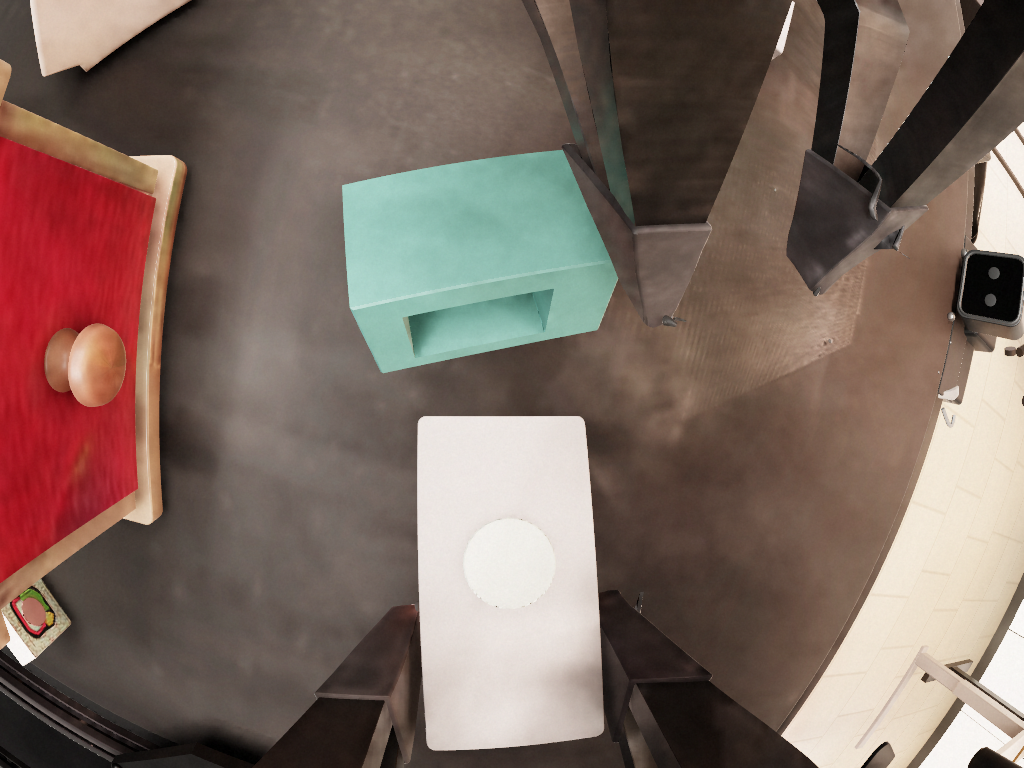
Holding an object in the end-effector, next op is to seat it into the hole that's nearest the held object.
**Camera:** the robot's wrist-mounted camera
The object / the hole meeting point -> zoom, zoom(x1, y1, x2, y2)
zoom(160, 168, 760, 768)
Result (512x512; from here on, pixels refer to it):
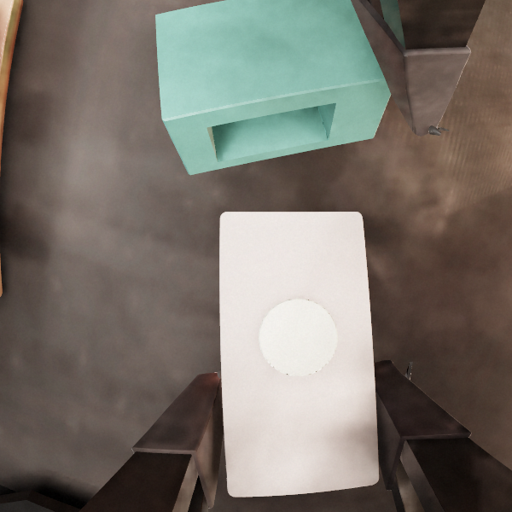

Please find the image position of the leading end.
(288, 223)

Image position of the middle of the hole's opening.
(273, 134)

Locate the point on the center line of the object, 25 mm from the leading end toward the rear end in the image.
(291, 317)

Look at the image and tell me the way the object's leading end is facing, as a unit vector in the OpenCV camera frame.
[-0.04, -0.93, 0.36]

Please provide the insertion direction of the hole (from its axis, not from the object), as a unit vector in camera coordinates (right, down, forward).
[-0.24, -0.90, 0.36]

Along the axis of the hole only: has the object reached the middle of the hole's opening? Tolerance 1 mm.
No

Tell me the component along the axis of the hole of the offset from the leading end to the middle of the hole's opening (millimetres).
27.2

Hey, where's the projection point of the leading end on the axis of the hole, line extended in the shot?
(294, 221)

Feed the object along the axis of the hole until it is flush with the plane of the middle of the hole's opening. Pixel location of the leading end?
(266, 135)

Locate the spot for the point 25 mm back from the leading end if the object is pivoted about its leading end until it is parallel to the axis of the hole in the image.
(310, 315)

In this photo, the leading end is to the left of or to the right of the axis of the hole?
Left

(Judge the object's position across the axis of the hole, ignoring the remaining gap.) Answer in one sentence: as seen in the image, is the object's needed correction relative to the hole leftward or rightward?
Its needed correction is rightward.

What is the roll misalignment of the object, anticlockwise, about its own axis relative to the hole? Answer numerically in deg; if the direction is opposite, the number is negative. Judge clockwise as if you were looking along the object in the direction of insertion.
-5

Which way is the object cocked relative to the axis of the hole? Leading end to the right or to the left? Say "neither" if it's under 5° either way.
Right

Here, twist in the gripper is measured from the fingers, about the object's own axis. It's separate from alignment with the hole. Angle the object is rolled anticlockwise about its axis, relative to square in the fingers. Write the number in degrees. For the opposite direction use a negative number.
-7

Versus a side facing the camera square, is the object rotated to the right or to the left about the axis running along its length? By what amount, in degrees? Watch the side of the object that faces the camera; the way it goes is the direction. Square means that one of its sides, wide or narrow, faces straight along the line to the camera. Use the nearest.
7° right

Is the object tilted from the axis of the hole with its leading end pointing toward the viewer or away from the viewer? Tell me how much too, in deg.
0°

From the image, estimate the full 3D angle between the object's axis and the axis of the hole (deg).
11
